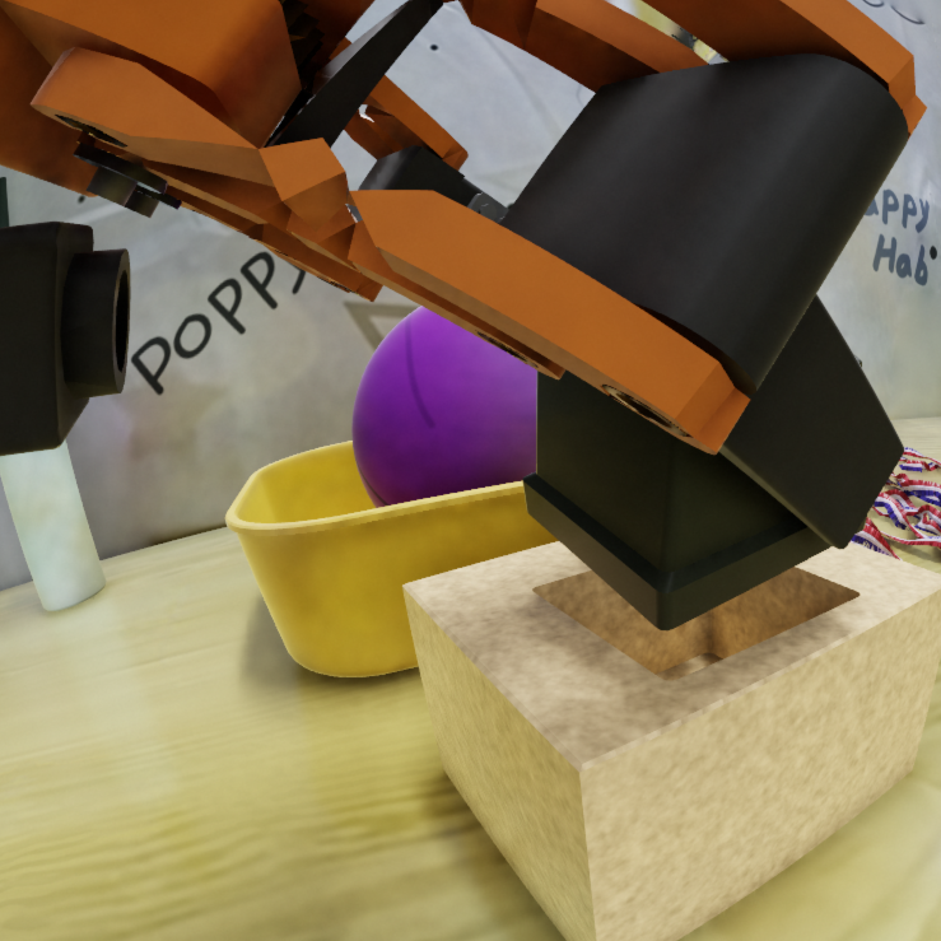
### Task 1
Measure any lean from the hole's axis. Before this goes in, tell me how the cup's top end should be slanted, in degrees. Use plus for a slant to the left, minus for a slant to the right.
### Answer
+2°
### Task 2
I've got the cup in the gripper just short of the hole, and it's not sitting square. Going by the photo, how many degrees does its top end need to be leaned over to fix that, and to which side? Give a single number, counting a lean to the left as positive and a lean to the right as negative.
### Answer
2°
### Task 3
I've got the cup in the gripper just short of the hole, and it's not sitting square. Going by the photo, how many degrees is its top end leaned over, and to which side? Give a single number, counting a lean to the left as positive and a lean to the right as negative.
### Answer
-2°
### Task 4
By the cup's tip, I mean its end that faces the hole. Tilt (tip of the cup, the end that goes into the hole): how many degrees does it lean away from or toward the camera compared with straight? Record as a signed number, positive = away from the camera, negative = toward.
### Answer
14°
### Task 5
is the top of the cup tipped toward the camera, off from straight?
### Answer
yes
